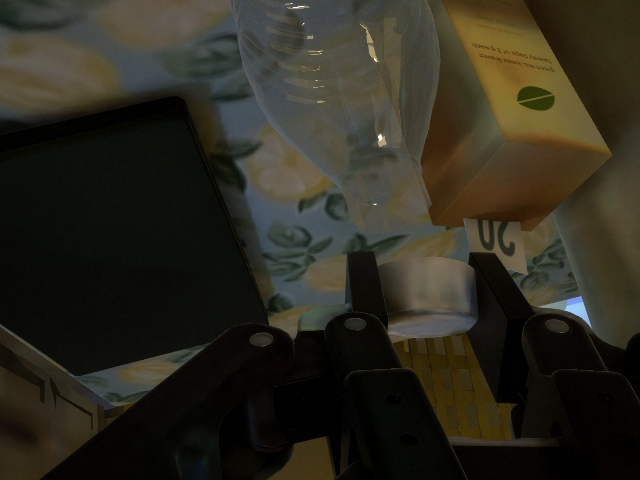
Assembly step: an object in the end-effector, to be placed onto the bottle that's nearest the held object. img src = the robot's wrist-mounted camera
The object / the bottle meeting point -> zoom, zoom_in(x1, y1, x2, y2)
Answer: zoom_in(300, 130, 520, 350)
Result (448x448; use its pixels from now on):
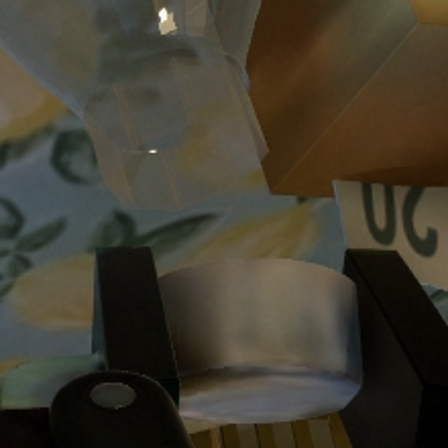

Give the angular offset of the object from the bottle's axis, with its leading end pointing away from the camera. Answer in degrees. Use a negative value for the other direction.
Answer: -5.3

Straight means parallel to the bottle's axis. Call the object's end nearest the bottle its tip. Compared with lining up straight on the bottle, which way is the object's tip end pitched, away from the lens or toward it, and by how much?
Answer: Toward the lens, 5.3°

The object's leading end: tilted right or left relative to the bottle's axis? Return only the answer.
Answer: right

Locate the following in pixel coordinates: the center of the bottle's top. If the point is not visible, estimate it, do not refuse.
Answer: (186, 166)

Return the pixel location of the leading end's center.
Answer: (246, 293)

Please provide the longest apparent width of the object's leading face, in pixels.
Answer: 222 px

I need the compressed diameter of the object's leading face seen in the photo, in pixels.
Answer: 72 px

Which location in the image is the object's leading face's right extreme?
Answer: (360, 285)

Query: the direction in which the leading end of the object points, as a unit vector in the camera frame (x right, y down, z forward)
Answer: [0.01, -0.93, 0.38]

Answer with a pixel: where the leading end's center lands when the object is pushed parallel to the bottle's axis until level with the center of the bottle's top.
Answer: (204, 163)
